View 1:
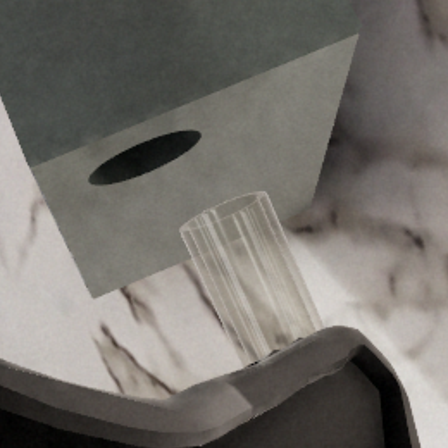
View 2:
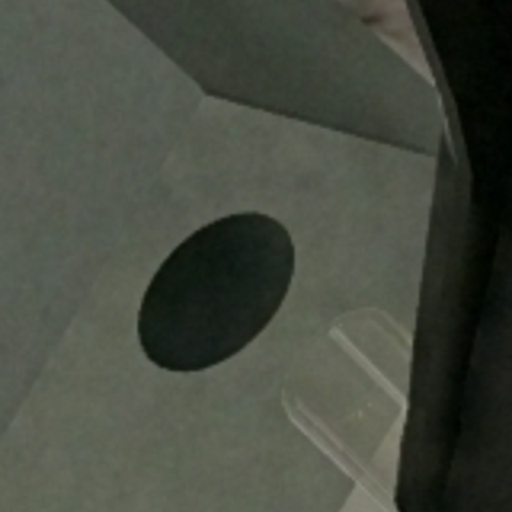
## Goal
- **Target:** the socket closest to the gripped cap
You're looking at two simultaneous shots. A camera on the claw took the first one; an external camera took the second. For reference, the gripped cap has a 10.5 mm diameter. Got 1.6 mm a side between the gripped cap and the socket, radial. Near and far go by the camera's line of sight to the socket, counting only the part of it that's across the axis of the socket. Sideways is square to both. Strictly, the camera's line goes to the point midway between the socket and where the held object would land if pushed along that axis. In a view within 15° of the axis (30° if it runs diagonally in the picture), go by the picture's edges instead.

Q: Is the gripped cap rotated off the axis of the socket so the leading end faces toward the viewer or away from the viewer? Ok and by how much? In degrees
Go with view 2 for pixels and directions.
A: 1° toward
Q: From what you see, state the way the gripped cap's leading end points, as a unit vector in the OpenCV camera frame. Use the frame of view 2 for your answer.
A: [-0.52, -0.55, 0.65]
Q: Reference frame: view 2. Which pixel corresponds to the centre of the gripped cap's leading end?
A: (341, 367)
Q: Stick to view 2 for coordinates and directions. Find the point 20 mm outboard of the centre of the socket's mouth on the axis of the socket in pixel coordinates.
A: (374, 443)
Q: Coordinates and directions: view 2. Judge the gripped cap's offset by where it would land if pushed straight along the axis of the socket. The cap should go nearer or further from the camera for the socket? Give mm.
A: Nearer, 5.1 mm.
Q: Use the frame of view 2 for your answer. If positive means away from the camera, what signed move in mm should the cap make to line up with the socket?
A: -5.1 mm
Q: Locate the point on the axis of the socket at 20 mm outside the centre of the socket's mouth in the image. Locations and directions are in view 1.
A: (215, 322)
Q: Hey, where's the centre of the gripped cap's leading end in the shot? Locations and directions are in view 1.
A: (222, 211)
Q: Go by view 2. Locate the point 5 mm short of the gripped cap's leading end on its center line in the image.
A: (380, 406)
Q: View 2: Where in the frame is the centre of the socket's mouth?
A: (216, 292)
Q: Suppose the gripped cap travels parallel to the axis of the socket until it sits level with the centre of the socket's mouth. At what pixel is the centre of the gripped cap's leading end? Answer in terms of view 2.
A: (270, 300)
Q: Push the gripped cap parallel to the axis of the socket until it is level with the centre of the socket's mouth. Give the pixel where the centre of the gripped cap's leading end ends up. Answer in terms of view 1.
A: (190, 138)
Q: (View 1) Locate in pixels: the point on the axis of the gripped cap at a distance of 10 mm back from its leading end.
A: (259, 294)
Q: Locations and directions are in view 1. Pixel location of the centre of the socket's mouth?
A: (145, 158)
